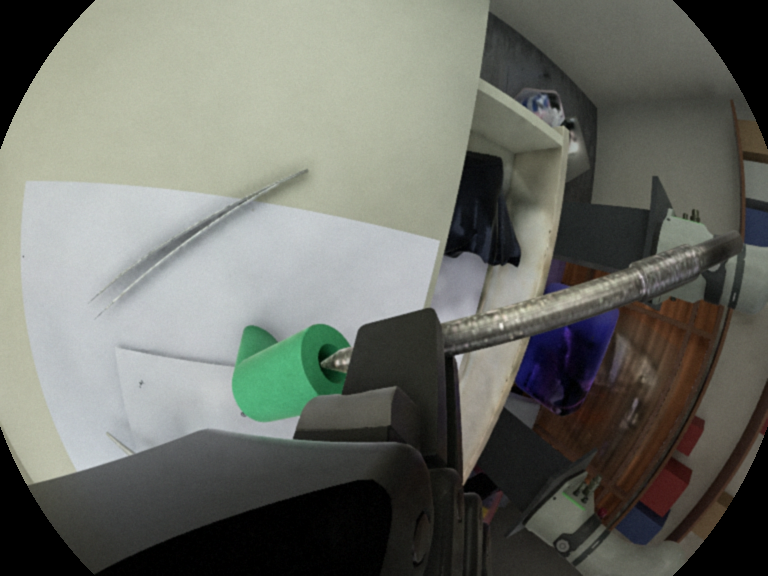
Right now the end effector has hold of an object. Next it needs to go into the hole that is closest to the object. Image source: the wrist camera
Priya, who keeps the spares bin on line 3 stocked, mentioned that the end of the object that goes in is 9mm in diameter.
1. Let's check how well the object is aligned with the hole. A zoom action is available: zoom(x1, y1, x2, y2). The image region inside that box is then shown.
zoom(250, 320, 370, 440)
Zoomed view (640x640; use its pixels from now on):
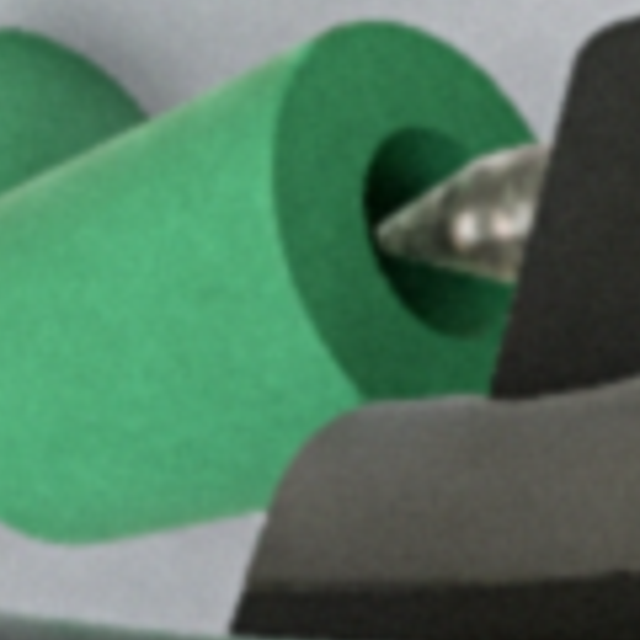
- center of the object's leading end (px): (382, 238)
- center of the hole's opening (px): (443, 231)
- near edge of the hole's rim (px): (374, 258)
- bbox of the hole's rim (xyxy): [363, 126, 516, 339]
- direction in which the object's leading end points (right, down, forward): [-0.92, 0.26, 0.31]
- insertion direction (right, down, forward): [-0.82, 0.42, 0.39]
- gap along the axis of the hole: 2.7 mm
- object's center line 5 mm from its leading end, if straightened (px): (444, 214)
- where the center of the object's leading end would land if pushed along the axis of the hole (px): (351, 250)

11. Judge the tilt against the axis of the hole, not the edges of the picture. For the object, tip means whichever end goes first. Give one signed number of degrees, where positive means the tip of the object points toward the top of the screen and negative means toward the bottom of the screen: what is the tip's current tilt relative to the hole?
9

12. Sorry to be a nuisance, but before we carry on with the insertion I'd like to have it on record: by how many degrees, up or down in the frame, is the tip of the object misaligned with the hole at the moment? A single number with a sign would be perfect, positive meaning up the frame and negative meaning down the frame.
+9°

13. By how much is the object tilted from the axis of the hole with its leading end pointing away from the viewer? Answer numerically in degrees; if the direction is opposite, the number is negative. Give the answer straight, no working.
-7

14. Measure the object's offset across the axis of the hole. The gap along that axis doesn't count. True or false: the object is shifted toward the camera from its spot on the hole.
True

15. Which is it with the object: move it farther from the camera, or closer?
Move it farther from the camera, 8.9 mm.
